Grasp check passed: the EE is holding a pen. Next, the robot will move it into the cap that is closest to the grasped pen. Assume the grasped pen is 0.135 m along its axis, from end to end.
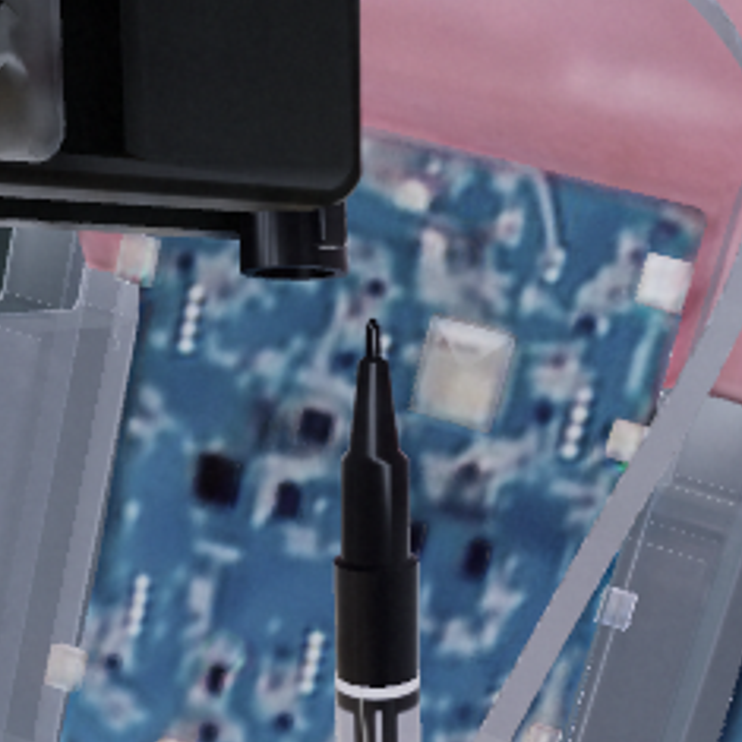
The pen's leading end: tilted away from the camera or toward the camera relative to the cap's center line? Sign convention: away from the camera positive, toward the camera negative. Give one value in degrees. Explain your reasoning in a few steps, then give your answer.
If it were straight, the pen would be seen about 84° from end-on
It's seen about 96° from end-on
Its rear end leans 96 - 84 = 12° away from the camera, so its leading end points toward the camera
Answer: -12
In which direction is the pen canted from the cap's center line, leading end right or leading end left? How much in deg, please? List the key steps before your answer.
Leading end at (372, 318)
30 mm back along its center line: (376, 589)
If it were straight, that would be at (372, 601)
The difference has a component of 5.4 px right
At about 9.05 px/mm, that's 5.4 / 9.05 = 0.6 mm
Its rear end leans asin(0.6 / 30) = 1° that way, so its leading end points left
Answer: 1° left
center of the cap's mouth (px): (294, 272)
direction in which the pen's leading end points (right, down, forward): [0.01, -0.94, -0.33]
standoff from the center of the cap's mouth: 4.1 mm
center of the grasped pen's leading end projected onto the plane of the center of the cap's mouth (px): (372, 277)
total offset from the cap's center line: 8.3 mm
